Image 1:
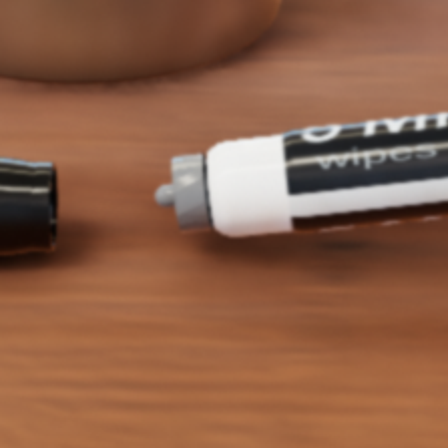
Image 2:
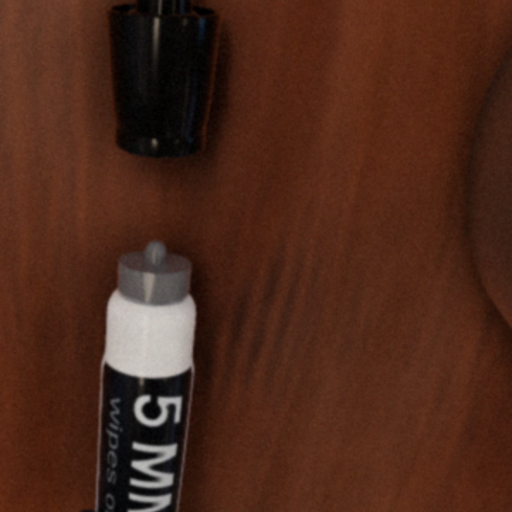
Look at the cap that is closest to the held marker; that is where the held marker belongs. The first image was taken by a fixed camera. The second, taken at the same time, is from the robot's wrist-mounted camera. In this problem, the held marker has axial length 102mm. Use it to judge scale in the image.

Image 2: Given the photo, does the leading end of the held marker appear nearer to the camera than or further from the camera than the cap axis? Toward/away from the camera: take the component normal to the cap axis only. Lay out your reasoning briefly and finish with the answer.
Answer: Image 2: leading end at (156, 240), cap at (159, 144)
Image 1: leading end at (155, 197), cap at (54, 206)
Let g be the gap along the axis, d the offset away from image 2's camera, and s the offset to the right in image 2
s ≈ 0.1 mm
In image 2 it looks 17.1 mm out along the axis: 0.95 g - 0.31 d = 17.1
In image 1 it looks -1.9 mm across the axis (down is positive): 0.84 d - 0.55 s = -1.9
Solving: g = 17.3 mm, d = -2.2 mm
Final answer: nearer
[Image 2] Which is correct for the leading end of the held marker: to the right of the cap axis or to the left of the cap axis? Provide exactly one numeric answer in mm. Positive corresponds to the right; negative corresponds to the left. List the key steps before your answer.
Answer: Leading end at (156, 240), cap at (159, 144)
Gap along the axis ≈ 17.3 mm
Pushed straight in, it lands at (160, 148)
Its miss has a component of 0.6 px to the right
Scale that way ≈ 5.93 px/mm
Offset = 0.6 / 5.93 = 0.1 mm
Final answer: 0.1
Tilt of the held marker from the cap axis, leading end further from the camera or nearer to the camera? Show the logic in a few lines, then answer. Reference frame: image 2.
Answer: Leading end at (156, 240)
50 mm back along its center line: (139, 474)
If it were straight, that would be at (144, 451)
The difference has a component of 25.9 px nearer to the camera
At about 3.23 px/mm, that's 25.9 / 3.23 = 8.0 mm
Its rear end leans asin(8.0 / 50) = 9° that way, so its leading end points further from the camera
Final answer: further
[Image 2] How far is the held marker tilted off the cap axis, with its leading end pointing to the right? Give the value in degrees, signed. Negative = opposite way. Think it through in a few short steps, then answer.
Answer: Leading end at (156, 240)
50 mm back along its center line: (139, 474)
If it were straight, that would be at (144, 451)
The difference has a component of 3.5 px to the left
At about 4.73 px/mm, that's 3.5 / 4.73 = 0.7 mm
Its rear end leans asin(0.7 / 50) = 1° that way, so its leading end points to the right
Final answer: 1
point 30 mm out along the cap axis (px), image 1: (228, 209)
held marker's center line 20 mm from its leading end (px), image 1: (271, 184)
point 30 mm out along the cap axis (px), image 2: (153, 296)
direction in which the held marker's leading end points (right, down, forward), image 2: [0.02, -0.92, -0.38]
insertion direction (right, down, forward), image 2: [-0.01, -0.85, -0.52]
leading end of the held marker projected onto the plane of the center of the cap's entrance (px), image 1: (53, 195)
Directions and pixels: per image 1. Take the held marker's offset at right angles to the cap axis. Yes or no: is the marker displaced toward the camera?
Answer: Yes
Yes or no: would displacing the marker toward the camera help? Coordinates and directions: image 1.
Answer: No
